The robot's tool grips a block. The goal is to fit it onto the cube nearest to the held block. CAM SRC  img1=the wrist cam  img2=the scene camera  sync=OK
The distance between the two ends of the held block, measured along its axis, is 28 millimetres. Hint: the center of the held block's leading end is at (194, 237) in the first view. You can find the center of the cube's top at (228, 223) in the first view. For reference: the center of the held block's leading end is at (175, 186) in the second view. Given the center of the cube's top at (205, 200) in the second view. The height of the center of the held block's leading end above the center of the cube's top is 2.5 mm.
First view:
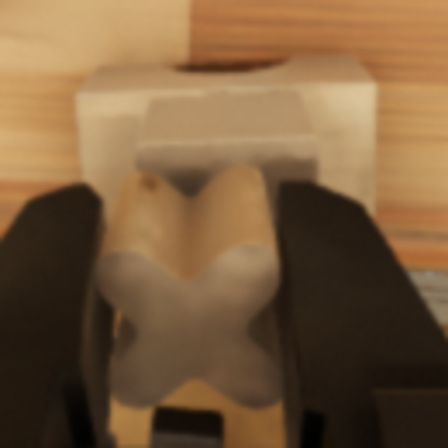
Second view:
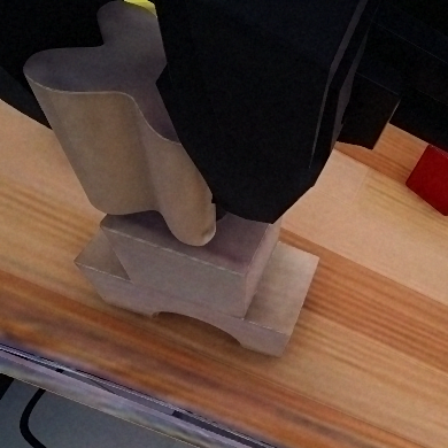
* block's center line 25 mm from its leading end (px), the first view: (191, 319)
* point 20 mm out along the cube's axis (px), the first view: (230, 282)
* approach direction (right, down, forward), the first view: [0.11, -0.27, 0.96]
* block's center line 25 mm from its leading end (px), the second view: (157, 83)
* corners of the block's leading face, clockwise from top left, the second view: (147, 128), (250, 171), (205, 251), (79, 206)
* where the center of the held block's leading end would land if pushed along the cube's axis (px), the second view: (176, 194)
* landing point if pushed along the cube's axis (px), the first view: (194, 230)
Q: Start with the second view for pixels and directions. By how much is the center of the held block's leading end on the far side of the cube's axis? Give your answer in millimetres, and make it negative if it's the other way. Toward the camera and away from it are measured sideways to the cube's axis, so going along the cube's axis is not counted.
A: 2.1
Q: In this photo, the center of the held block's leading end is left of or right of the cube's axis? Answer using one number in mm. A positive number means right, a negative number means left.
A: -5.6
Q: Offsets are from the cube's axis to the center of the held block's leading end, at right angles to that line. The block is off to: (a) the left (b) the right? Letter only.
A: a
